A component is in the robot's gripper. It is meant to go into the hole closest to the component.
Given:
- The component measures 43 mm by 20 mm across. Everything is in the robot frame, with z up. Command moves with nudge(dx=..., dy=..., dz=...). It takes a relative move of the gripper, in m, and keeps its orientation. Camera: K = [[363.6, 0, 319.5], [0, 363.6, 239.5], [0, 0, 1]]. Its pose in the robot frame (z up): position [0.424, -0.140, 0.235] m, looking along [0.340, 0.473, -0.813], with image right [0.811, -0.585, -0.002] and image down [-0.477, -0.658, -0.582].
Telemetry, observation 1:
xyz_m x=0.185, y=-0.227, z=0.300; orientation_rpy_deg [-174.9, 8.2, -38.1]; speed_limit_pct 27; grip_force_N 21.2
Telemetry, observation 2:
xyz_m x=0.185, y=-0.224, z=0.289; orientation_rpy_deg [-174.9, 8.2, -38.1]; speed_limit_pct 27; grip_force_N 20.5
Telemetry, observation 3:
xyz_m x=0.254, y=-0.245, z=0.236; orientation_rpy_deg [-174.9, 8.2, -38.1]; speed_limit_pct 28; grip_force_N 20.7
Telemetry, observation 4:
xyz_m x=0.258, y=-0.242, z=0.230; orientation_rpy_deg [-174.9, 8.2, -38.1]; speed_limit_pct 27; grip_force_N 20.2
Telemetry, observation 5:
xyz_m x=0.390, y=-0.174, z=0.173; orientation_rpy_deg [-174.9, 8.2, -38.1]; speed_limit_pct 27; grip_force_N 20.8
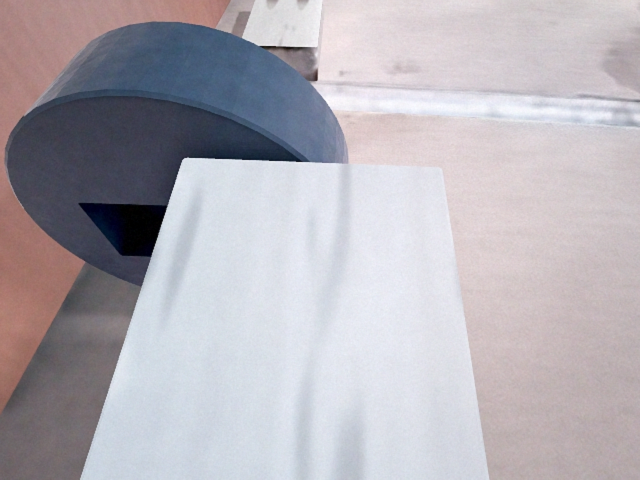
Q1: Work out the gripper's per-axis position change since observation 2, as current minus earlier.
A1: x=0.205, y=0.050, z=-0.116
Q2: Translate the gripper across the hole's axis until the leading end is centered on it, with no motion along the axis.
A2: nudge(dx=-0.023, dy=0.018, dz=-0.019)
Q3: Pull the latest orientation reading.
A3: [-174.9, 8.2, -38.1]
